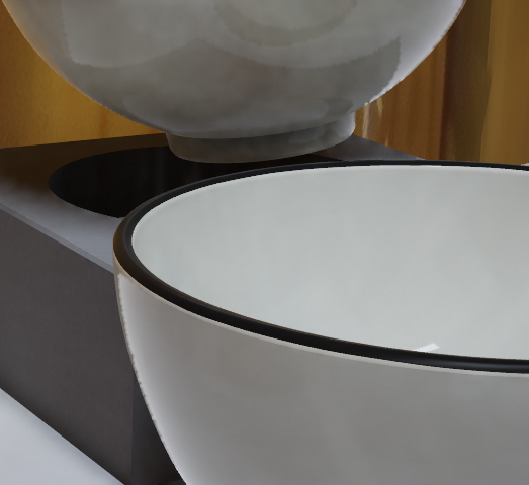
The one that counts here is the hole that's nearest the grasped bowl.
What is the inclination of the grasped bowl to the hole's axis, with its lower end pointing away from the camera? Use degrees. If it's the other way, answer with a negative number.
0
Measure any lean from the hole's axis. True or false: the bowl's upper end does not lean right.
true
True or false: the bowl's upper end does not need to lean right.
false
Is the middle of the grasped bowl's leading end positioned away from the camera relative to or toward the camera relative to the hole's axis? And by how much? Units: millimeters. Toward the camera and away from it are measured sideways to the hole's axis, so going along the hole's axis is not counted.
Toward, 5.9 mm
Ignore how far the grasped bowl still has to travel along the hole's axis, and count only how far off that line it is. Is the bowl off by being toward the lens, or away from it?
Toward the lens, 5.9 mm.
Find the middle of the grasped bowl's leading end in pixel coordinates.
[262, 140]
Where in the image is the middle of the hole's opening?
[223, 183]
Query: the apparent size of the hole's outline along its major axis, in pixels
350 px
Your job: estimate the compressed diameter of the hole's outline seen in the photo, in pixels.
84 px
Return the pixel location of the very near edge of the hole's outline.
[220, 229]
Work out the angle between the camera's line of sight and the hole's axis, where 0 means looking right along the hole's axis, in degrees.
76 degrees
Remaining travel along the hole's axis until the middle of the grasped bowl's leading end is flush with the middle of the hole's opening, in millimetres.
11.5 mm
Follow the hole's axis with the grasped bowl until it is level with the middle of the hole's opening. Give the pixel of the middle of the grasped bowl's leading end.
[260, 191]
